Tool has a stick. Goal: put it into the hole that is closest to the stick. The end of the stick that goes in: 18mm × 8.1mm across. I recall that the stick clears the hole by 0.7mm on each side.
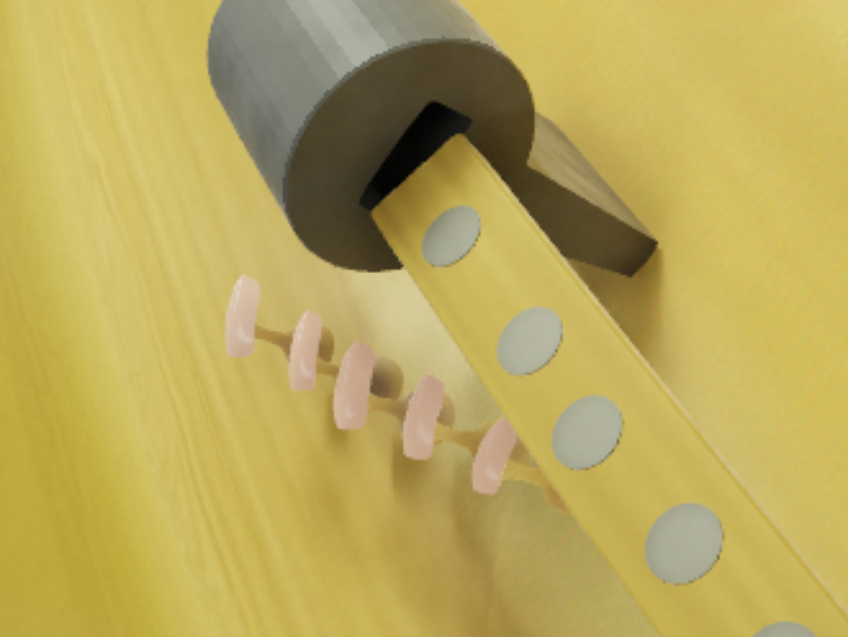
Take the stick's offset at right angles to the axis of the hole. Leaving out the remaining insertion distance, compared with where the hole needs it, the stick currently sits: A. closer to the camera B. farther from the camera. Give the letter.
B

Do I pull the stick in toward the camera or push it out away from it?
Pull it in toward the camera, 3.2 mm.

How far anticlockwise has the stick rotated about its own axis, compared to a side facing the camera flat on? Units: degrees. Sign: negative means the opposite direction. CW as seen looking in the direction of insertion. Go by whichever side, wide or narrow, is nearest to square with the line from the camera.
8

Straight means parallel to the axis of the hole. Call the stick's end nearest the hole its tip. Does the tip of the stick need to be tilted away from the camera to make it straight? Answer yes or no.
no

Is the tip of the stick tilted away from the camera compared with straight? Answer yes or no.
yes

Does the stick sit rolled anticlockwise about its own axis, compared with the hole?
no
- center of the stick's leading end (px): (426, 184)
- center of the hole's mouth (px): (414, 161)
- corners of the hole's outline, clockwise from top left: (429, 98), (474, 119), (400, 221), (354, 204)
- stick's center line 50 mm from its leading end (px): (576, 390)
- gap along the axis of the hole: 2.2 mm
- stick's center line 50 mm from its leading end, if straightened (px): (581, 396)
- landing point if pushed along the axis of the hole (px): (420, 176)
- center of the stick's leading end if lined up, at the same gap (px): (419, 169)
